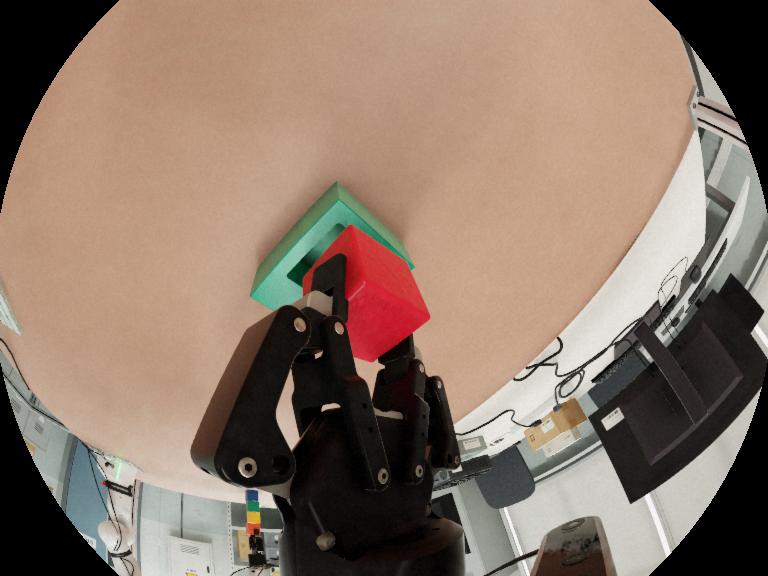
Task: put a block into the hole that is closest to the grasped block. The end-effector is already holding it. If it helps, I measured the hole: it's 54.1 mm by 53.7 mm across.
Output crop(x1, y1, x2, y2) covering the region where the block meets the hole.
crop(240, 140, 460, 360)
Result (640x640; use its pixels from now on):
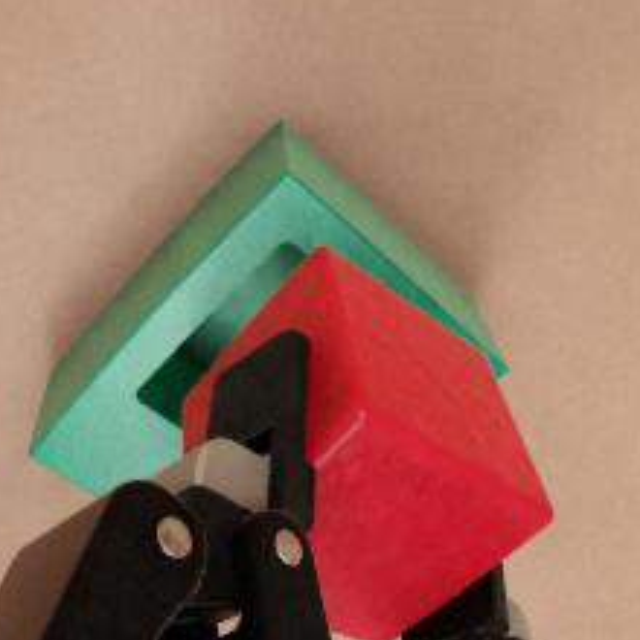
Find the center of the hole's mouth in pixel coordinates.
x=291, y=385
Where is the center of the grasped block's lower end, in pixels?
x=334, y=375
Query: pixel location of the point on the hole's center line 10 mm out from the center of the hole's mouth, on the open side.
x=294, y=411
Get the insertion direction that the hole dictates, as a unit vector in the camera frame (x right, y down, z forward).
[-0.20, -0.63, 0.75]
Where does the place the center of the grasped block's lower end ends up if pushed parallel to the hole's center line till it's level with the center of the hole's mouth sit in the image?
x=329, y=346
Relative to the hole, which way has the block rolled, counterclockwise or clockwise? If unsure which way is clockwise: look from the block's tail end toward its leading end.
Counterclockwise
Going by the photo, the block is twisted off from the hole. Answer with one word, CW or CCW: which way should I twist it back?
CW
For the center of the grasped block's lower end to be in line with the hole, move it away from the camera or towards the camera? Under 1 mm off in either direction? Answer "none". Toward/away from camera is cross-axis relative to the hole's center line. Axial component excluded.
Away
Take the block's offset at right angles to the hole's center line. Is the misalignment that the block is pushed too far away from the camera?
No
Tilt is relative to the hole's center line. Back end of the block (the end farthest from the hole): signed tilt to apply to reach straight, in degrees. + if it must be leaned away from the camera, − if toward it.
-3.8°
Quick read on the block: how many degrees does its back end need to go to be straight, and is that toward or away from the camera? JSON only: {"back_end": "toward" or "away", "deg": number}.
{"back_end": "toward", "deg": 3.8}
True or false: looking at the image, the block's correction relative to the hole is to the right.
False
